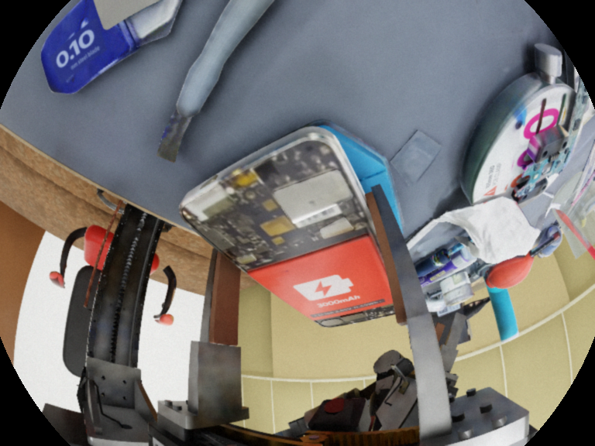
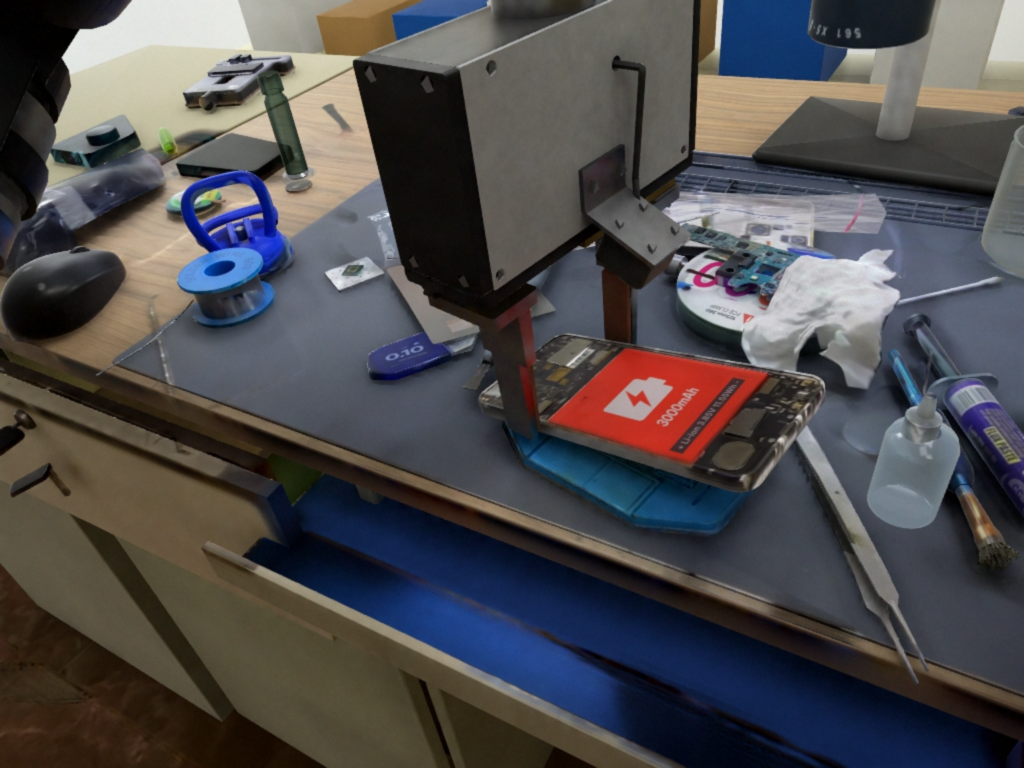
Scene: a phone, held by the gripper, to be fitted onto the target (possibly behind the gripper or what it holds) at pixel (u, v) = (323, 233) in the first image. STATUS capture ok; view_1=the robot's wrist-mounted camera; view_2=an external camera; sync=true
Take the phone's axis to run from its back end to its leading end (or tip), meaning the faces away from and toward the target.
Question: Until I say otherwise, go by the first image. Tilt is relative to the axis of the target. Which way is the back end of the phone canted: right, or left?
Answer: It's canted left.
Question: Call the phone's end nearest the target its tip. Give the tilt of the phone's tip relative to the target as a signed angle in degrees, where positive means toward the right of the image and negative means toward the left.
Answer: +5°
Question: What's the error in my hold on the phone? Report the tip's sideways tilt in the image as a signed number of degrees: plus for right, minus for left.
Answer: 5°
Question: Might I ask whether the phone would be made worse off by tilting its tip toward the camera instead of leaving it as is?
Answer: No
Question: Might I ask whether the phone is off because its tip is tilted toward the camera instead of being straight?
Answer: No
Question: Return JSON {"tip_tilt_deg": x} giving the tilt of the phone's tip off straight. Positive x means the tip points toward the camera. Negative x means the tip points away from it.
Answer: {"tip_tilt_deg": -11}
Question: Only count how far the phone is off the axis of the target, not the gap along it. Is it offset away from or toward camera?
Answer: Away
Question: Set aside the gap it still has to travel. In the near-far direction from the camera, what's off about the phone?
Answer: It's too far from the camera.
